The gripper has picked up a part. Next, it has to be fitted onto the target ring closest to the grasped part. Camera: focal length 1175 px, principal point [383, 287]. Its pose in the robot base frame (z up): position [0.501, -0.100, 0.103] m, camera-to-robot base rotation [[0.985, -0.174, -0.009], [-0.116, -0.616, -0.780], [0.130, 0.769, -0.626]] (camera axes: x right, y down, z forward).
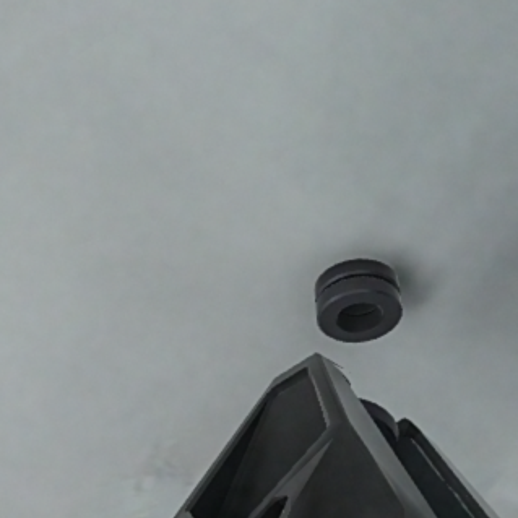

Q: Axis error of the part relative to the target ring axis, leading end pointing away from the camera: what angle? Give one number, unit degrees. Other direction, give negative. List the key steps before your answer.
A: If it were straight, the part would be seen about 58° from end-on
It's seen about 50° from end-on
Its tail end leans 58 - 50 = 8° towards the camera, so its leading end points away from the camera
=> 8
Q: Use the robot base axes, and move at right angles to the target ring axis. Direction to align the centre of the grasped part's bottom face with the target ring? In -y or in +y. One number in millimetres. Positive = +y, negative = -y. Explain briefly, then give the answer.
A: Move right ≈ 2.5 mm, along [1.00, -0.05, 0.00]
Move away from the camera ≈ 3.1 mm, along [-0.05, -1.00, 0.00]
y: 2.5 × -0.05 + 3.1 × -1.0 = -3.2 mm
=> -3.2
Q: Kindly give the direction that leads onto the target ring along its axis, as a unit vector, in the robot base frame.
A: [0.00, 0.00, -1.00]
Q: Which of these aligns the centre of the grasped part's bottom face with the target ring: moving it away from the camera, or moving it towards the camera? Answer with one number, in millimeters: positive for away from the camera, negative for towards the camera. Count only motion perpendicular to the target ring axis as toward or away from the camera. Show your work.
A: Leading end at [350, 427], target ring at [360, 318]
Gap along the axis ≈ 15.6 mm
Pushed straight on, it lands at [334, 303]
Its miss has a component of 17.9 px towards the camera
Scale that way ≈ 5.68 px/mm
Offset = 17.9 / 5.68 = 3.2 mm
=> 3.2
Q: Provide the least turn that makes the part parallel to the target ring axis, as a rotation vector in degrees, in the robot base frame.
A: [9, 10, 0]
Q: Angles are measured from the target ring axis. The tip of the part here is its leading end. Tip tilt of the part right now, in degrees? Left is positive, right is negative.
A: -11°
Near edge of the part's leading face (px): [347, 394]
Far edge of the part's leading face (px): [354, 457]
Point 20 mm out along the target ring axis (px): [383, 477]
